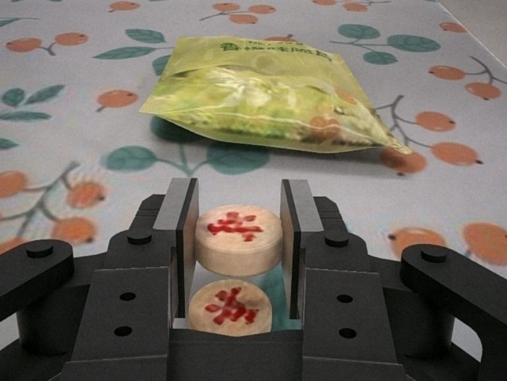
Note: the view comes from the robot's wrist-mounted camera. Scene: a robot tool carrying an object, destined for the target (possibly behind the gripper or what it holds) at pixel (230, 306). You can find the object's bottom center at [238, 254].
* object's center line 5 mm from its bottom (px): [239, 238]
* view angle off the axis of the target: 45°
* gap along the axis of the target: 20 mm
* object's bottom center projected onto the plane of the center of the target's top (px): [238, 305]
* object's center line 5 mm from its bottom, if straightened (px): [239, 239]
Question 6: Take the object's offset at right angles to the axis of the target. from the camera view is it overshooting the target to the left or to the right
to the right
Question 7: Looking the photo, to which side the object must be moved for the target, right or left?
Left
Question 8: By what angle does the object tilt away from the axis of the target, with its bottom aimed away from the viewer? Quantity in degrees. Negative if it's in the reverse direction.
-7
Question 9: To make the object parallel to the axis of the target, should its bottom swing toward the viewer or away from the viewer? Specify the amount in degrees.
7° away
